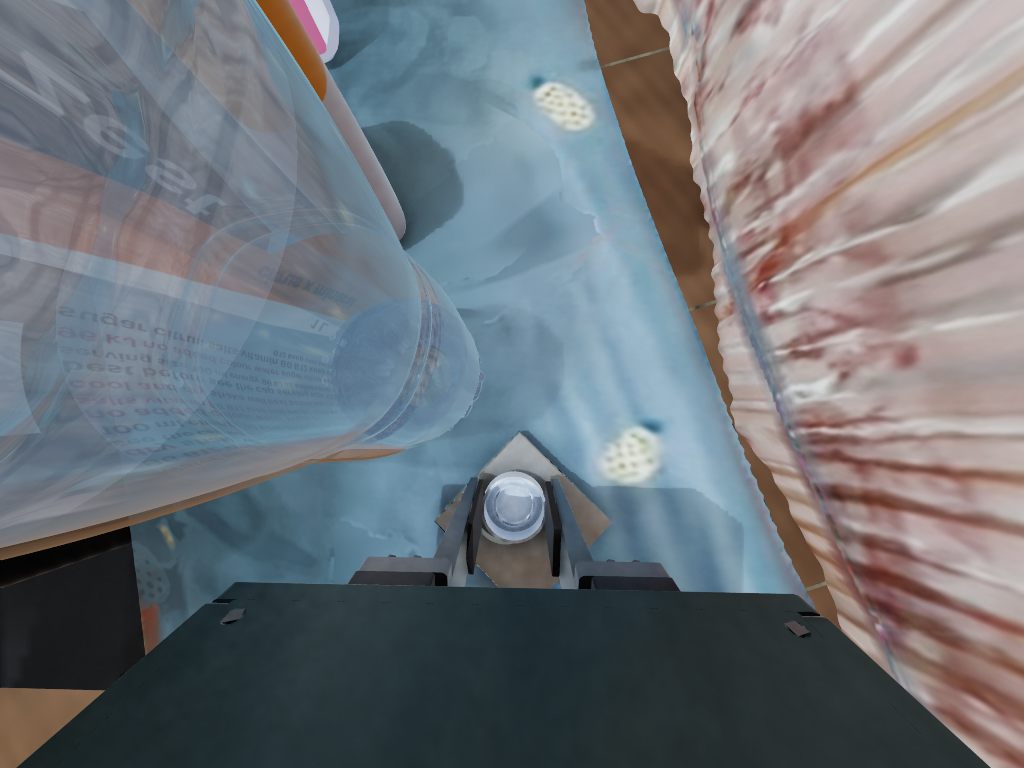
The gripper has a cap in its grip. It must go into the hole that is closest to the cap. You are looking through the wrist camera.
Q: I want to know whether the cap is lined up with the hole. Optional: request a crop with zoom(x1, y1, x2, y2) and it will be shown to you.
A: zoom(450, 450, 590, 590)
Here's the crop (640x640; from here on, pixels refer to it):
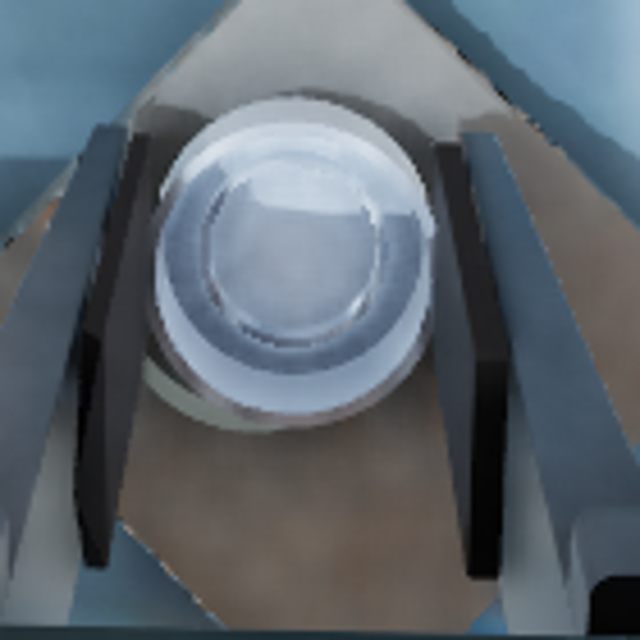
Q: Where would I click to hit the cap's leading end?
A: (293, 237)
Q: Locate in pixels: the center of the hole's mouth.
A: (253, 281)
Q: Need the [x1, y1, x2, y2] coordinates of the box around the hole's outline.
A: [109, 134, 398, 431]
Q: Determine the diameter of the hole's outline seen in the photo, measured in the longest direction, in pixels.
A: 298
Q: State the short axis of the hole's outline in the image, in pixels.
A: 286
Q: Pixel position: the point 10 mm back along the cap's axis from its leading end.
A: (292, 267)
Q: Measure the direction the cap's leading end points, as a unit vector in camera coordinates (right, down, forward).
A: [0.01, 0.03, 1.00]
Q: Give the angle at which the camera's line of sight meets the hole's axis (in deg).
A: 17
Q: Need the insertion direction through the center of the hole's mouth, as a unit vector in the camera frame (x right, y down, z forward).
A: [0.00, 0.09, 1.00]
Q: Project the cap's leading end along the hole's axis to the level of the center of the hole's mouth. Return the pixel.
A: (293, 227)
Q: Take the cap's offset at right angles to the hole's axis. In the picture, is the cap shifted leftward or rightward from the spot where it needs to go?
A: It's shifted rightward.
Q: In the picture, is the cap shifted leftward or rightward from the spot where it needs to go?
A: It's shifted rightward.
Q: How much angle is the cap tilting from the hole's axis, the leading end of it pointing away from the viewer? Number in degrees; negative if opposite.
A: -4
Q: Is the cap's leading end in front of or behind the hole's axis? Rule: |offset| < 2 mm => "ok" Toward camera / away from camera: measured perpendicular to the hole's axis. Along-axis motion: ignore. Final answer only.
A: In front
